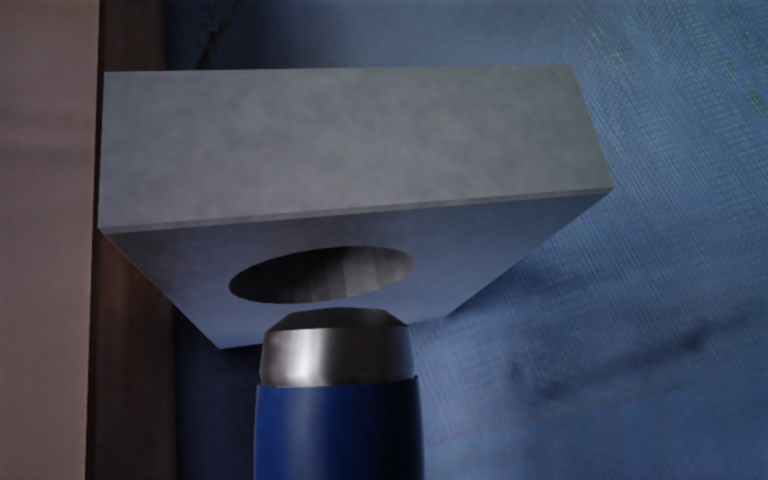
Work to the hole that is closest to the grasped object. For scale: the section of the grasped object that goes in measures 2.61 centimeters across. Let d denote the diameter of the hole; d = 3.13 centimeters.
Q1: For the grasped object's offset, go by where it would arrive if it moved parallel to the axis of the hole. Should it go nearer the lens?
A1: Yes

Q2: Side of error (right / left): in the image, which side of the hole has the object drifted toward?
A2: Right

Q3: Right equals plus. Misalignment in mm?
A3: 2 mm

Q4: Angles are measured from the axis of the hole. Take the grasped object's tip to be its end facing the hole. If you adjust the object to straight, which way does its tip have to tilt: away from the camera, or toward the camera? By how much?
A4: Away from the camera, 8 degrees

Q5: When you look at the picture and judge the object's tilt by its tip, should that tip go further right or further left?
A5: The tip should go further left.

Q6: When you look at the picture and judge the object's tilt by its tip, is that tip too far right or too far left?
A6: The tip is too far right.
